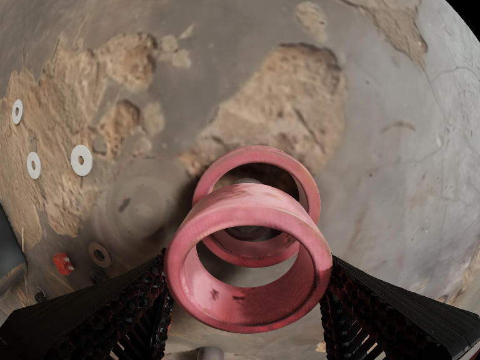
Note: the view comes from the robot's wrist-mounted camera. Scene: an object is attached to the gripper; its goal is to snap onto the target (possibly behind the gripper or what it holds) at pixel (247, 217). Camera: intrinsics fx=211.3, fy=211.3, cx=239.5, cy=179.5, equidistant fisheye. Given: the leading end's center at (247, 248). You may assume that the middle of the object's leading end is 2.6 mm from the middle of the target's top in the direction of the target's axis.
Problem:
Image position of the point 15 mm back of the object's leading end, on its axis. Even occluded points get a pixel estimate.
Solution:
(247, 265)

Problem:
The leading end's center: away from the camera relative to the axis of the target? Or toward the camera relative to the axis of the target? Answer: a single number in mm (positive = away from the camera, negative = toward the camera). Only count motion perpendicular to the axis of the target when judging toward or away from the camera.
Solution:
16.5

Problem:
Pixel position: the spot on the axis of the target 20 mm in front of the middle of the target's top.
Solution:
(247, 236)

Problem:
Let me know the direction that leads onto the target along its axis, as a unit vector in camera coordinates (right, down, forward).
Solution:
[0.02, -0.22, 0.97]

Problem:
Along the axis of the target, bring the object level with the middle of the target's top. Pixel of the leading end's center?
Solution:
(247, 245)

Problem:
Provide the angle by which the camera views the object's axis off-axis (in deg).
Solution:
32
